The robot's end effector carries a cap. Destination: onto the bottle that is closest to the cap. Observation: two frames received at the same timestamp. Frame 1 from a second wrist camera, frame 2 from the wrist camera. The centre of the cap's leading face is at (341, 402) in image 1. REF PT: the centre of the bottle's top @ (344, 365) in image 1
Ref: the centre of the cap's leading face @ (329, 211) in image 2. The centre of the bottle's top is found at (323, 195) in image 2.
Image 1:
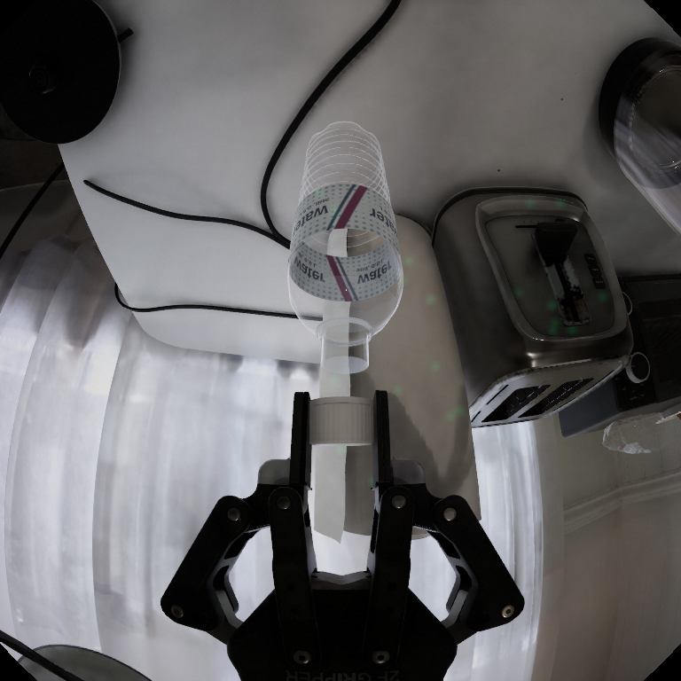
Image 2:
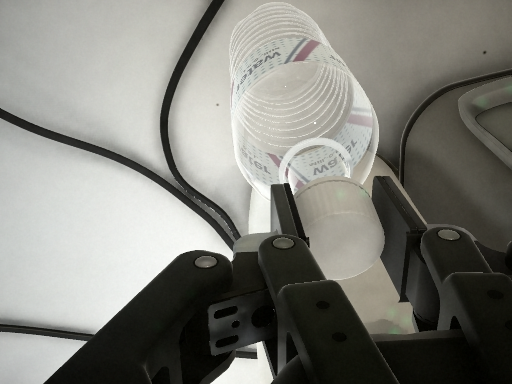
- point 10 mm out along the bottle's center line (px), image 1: (344, 386)
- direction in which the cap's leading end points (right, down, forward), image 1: [-0.01, -0.93, 0.37]
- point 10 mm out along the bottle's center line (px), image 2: (328, 209)
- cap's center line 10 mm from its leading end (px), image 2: (335, 231)
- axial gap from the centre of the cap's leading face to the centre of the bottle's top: 19.2 mm
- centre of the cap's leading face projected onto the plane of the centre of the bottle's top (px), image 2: (319, 182)
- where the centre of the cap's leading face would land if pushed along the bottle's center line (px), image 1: (341, 361)

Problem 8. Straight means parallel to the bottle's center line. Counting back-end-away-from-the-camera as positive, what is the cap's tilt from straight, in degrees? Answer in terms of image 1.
5 degrees

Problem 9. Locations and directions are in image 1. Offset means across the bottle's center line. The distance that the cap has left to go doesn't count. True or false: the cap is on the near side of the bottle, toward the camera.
True

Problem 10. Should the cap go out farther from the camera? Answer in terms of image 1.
Yes
